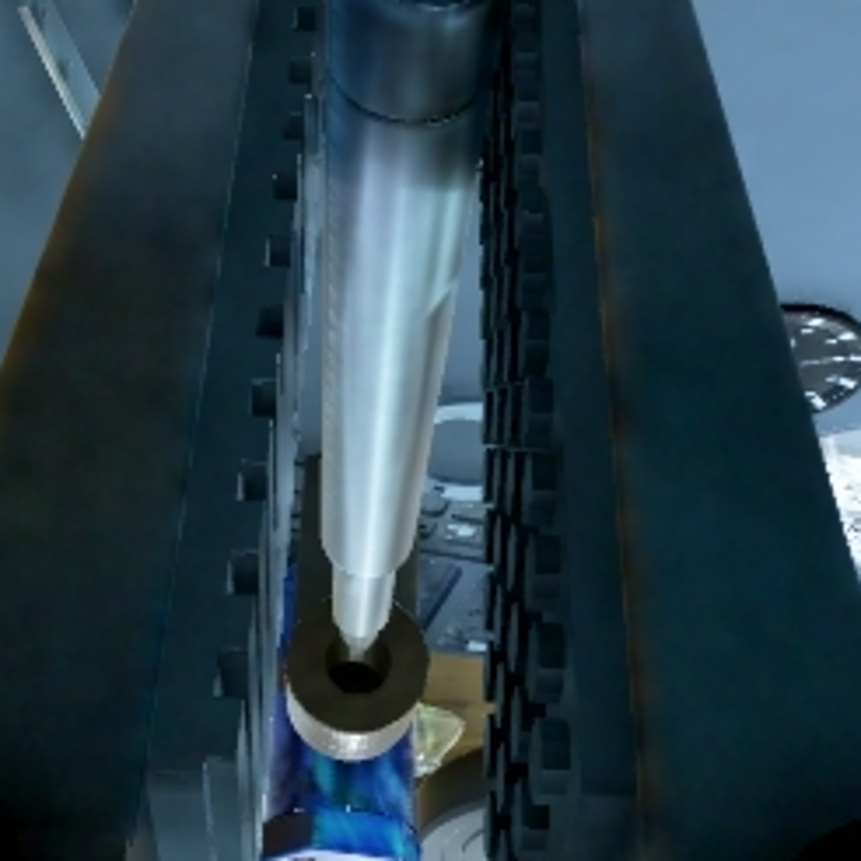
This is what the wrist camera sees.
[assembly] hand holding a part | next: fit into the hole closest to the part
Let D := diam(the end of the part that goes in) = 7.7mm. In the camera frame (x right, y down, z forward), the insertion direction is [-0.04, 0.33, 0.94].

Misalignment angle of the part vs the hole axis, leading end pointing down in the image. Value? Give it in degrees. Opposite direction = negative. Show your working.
Leading end at (357, 648)
50 mm back along its center line: (368, 523)
If it were straight, that would be at (374, 554)
The difference has a component of 31.5 px up in the image
At about 8.44 px/mm, that's 31.5 / 8.44 = 3.7 mm
Its tail end leans asin(3.7 / 50) = 4° that way, so its leading end points down in the image
=> +4
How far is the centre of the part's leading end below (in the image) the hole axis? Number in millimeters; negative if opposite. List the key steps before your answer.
Leading end at (357, 648), hole at (357, 661)
Gap along the axis ≈ 15.9 mm
Pushed straight in, it lands at (353, 670)
Its miss has a component of 9.2 px down in the image
Scale that way ≈ 6.31 px/mm
Offset = 9.2 / 6.31 = 1.5 mm
=> +1.5
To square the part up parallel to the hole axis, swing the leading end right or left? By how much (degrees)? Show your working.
Leading end at (357, 648)
50 mm back along its center line: (368, 523)
If it were straight, that would be at (374, 554)
The difference has a component of 6.0 px left
At about 8.79 px/mm, that's 6.0 / 8.79 = 0.7 mm
Its tail end leans asin(0.7 / 50) = 1° that way, so its leading end points right
=> Left, 1°
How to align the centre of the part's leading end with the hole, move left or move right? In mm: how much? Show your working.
Leading end at (357, 648), hole at (357, 661)
Gap along the axis ≈ 15.9 mm
Pushed straight in, it lands at (353, 670)
Its miss has a component of 4.5 px left
Scale that way ≈ 6.38 px/mm
Offset = 4.5 / 6.38 = 0.7 mm
=> Right, 0.7 mm
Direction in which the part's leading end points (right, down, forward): [-0.03, 0.40, 0.91]
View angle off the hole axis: 12°
